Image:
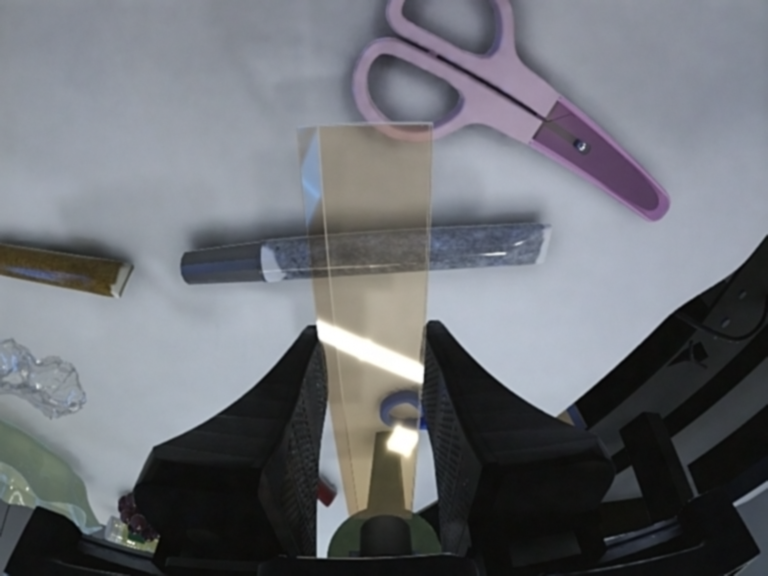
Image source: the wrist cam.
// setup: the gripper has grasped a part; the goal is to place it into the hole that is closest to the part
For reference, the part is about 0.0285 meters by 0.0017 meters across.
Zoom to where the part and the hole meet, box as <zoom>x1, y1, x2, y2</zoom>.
<zoom>250, 346, 480, 576</zoom>
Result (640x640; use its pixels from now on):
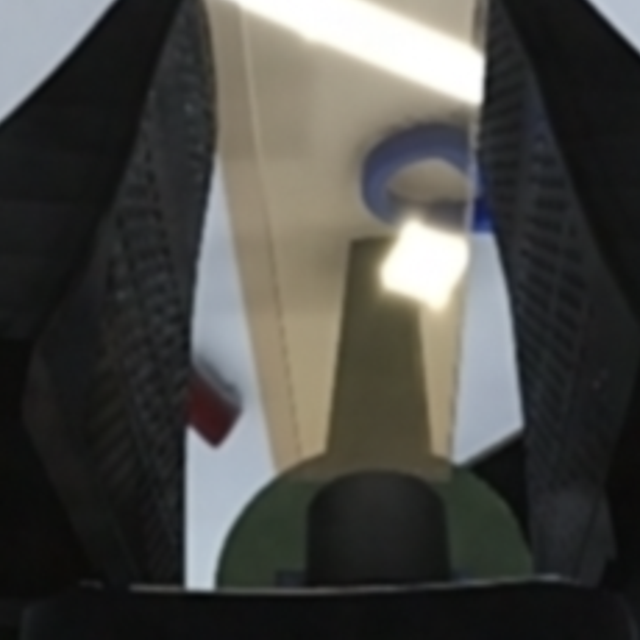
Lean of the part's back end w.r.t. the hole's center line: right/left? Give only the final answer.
Right
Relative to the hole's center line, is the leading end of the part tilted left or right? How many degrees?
Left, 6.0°
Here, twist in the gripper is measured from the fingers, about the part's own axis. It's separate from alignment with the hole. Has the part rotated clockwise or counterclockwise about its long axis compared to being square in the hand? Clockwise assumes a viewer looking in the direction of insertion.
Clockwise
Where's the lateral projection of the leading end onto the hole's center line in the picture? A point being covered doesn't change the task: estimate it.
(347, 558)
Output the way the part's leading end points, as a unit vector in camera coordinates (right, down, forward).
[0.02, 0.86, 0.51]
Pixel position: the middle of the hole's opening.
(370, 587)
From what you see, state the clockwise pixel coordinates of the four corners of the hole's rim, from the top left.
(283, 572), (460, 571), (460, 600), (282, 601)
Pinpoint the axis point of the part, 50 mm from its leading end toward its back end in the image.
(354, 311)
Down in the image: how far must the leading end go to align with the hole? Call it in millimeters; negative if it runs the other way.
14
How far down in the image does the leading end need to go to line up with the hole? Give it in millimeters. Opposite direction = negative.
14
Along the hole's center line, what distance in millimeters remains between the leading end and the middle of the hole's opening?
Unclear when looking along the axis: about 19 to 42 mm. A side view would settle it.
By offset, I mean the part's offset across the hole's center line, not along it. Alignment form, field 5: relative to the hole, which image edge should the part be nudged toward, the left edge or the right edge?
Left edge
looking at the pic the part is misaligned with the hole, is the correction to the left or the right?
to the left
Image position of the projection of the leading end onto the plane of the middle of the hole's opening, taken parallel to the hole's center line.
(383, 517)
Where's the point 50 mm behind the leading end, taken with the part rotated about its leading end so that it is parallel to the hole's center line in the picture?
(310, 375)
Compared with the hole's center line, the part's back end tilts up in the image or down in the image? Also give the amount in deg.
Up, 10.9°
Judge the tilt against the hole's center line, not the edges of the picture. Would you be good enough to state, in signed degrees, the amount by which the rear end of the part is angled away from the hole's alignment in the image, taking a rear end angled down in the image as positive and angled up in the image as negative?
-10.9°
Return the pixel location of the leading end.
(362, 477)
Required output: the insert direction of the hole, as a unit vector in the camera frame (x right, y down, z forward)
[0.12, 0.74, 0.66]
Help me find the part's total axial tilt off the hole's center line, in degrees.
12.5°
